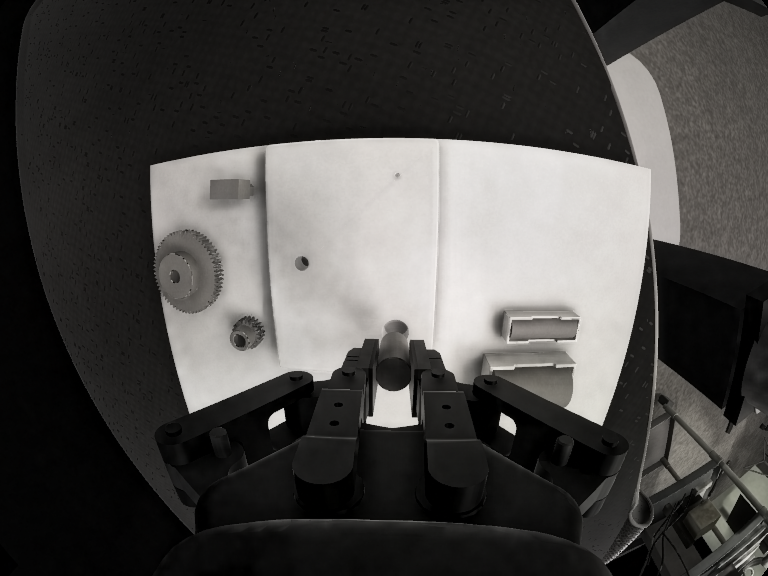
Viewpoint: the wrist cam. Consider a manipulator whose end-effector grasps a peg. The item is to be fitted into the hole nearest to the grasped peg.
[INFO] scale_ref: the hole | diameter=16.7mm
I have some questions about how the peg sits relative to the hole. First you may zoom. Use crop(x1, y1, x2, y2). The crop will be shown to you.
crop(330, 300, 450, 420)
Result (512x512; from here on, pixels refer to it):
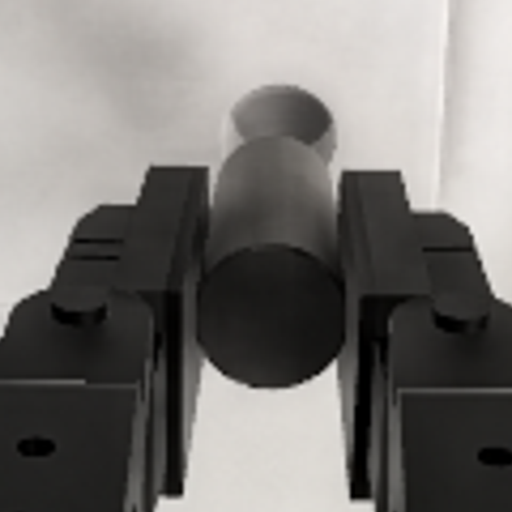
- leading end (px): [274, 192]
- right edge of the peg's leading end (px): [333, 196]
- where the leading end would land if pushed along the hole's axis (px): [278, 137]
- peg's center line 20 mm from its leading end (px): [273, 235]
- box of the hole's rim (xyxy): [222, 85, 335, 189]
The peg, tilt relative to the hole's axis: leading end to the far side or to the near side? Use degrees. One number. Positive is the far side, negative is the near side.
9.8
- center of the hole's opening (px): [278, 138]
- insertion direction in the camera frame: [0.07, -0.26, 0.96]
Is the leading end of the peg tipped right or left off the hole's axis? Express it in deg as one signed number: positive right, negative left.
-0.9
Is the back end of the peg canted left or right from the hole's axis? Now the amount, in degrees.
0.9 degrees right
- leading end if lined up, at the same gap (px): [274, 193]
